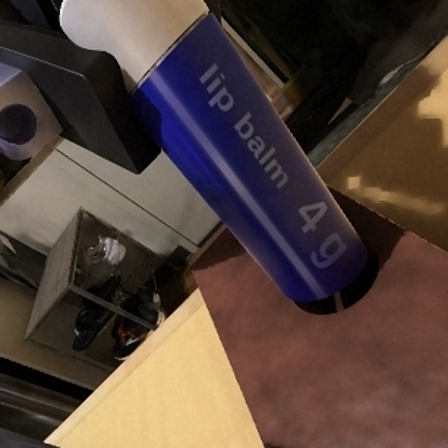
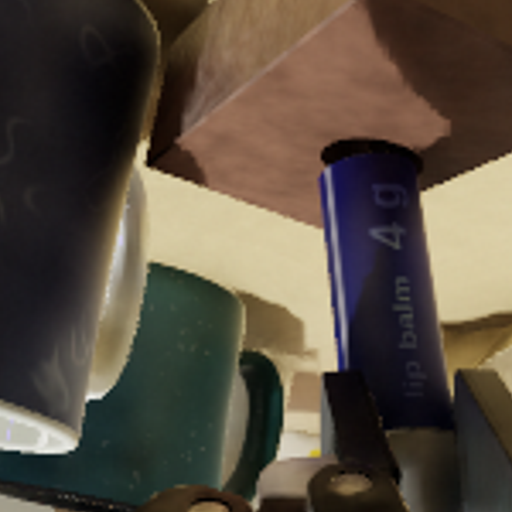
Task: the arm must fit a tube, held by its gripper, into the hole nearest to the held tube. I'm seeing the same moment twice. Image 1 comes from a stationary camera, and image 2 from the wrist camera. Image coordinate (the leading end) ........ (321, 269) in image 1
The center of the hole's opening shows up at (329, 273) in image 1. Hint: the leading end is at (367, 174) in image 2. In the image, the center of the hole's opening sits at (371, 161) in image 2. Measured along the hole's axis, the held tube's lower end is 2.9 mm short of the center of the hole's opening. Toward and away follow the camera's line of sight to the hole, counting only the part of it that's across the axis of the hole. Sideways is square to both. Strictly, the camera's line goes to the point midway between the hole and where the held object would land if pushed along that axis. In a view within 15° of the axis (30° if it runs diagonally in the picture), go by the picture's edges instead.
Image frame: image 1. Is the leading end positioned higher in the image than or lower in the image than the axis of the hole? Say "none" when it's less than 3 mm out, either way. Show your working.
Leading end at (321, 269), hole at (329, 273)
Gap along the axis ≈ 2.9 mm
Pushed straight in, it lands at (328, 275)
Its miss has a component of 2.6 px toward the bottom of the picture
Scale that way ≈ 4.75 px/mm
Offset = 2.6 / 4.75 = 0.5 mm
Answer: none

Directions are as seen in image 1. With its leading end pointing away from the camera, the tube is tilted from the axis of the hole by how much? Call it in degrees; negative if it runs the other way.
-9

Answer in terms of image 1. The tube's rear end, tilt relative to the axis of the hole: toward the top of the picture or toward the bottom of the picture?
Up
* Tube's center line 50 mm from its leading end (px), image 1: (173, 73)
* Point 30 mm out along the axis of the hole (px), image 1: (240, 198)
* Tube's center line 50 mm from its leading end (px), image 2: (399, 429)
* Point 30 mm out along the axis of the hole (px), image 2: (351, 307)
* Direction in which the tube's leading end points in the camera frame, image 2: [-0.05, -0.91, 0.40]
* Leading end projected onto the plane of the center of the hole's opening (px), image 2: (368, 161)
